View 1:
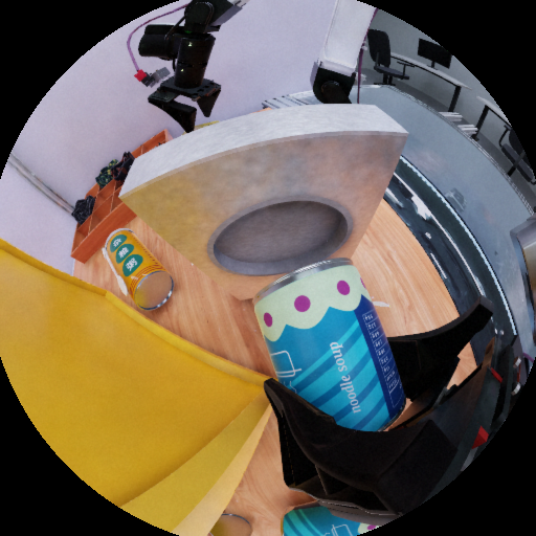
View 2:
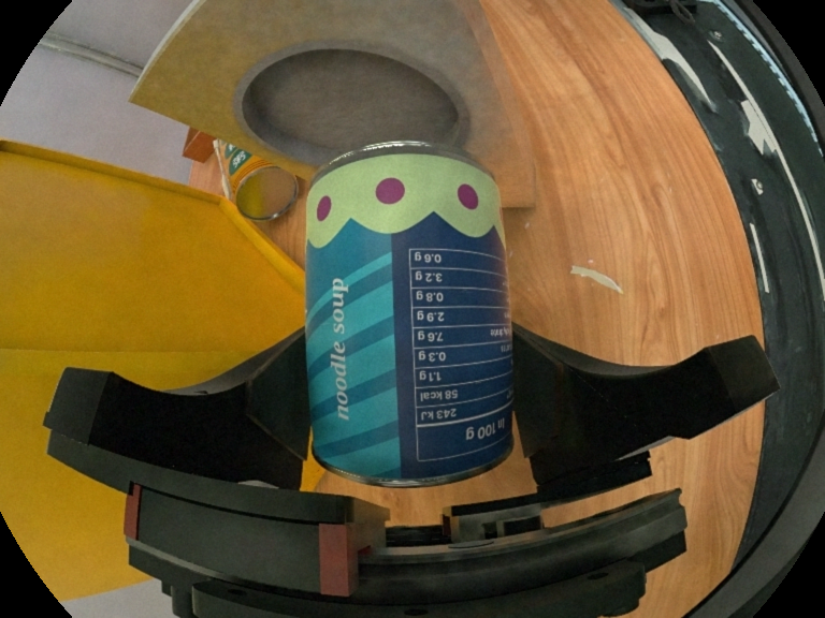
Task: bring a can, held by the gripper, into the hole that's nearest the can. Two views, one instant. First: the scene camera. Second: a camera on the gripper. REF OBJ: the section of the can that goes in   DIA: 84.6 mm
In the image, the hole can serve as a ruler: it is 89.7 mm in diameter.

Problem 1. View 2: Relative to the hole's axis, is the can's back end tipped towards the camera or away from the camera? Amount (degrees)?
towards, 4°

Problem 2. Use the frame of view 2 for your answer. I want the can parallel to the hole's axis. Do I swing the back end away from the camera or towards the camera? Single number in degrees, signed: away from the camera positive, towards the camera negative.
4
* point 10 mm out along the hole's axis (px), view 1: (285, 261)
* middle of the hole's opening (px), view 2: (348, 125)
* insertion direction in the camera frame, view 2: [0.09, -1.00, 0.02]
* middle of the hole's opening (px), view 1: (282, 247)
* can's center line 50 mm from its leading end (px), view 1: (326, 345)
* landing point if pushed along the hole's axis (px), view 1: (298, 263)
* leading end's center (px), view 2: (402, 191)
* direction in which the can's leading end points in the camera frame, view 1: [-0.31, -0.87, 0.38]

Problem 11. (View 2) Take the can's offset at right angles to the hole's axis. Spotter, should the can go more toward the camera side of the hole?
Yes
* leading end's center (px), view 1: (303, 285)
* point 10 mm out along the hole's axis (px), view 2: (344, 145)
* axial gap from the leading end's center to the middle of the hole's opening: 18.8 mm
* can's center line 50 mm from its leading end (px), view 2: (406, 300)
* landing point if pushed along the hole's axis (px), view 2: (407, 155)

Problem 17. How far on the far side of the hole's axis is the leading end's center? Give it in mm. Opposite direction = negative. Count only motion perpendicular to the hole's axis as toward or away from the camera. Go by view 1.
33.1

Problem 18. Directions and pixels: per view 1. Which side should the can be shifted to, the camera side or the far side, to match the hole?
The camera side, 33.1 mm.
